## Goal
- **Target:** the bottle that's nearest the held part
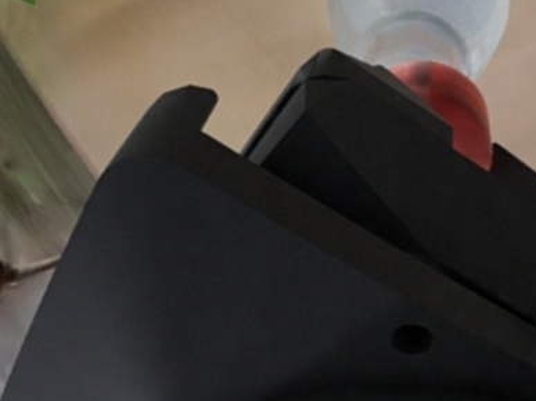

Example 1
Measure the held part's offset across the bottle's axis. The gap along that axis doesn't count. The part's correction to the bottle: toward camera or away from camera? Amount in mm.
Toward camera, 4 mm.

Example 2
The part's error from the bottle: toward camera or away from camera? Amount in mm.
Away from camera, 4 mm.

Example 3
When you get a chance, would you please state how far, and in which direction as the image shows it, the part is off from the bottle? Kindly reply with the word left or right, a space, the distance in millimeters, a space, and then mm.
right 4 mm
